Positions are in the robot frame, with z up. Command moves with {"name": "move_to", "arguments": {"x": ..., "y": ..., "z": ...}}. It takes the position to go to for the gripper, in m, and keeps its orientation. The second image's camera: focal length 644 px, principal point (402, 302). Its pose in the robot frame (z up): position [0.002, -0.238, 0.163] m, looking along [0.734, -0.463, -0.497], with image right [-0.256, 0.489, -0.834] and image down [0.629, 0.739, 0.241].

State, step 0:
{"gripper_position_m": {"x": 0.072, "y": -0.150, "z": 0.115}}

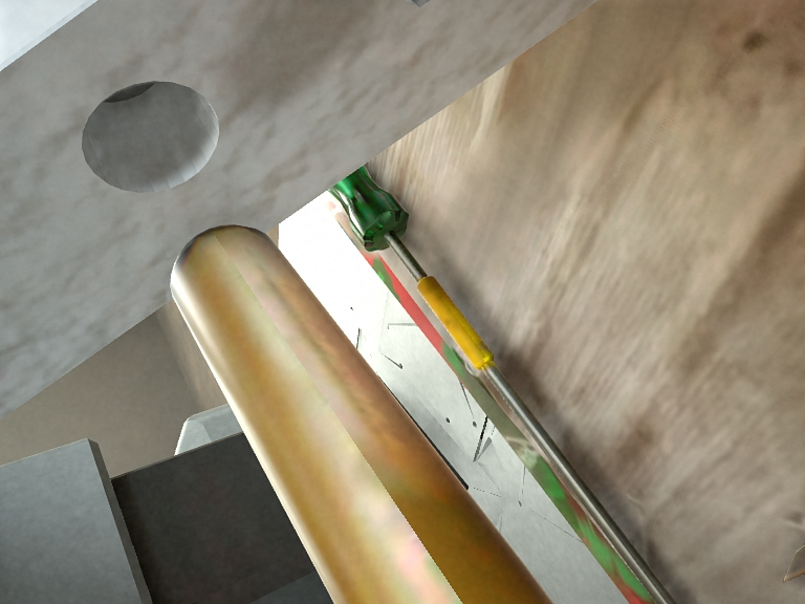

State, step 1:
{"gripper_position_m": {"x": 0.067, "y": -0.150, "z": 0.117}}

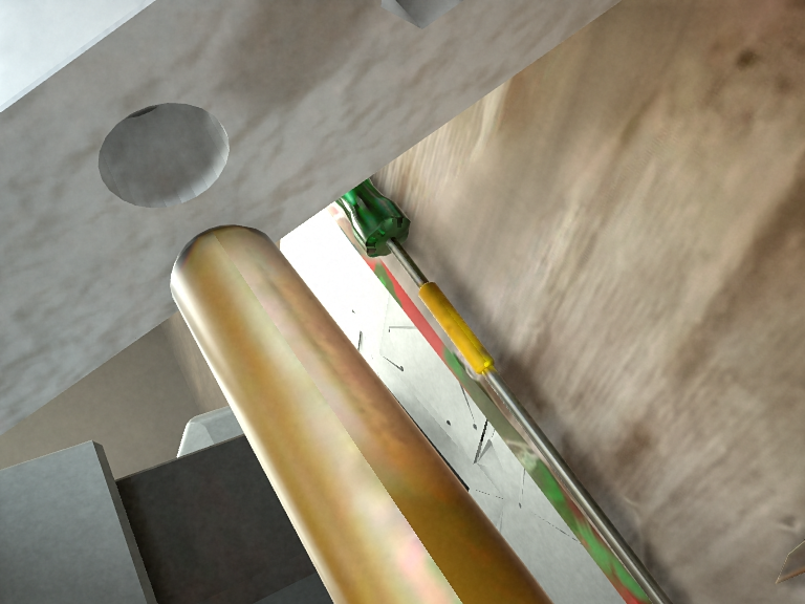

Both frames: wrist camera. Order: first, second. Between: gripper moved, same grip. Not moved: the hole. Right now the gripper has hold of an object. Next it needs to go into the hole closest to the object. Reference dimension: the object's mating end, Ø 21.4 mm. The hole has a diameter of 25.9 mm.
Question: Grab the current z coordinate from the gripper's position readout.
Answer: 0.117
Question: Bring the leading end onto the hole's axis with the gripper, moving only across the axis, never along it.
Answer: {"name": "move_to", "arguments": {"x": 0.063, "y": -0.150, "z": 0.118}}
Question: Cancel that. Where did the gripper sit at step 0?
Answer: {"x": 0.072, "y": -0.150, "z": 0.115}
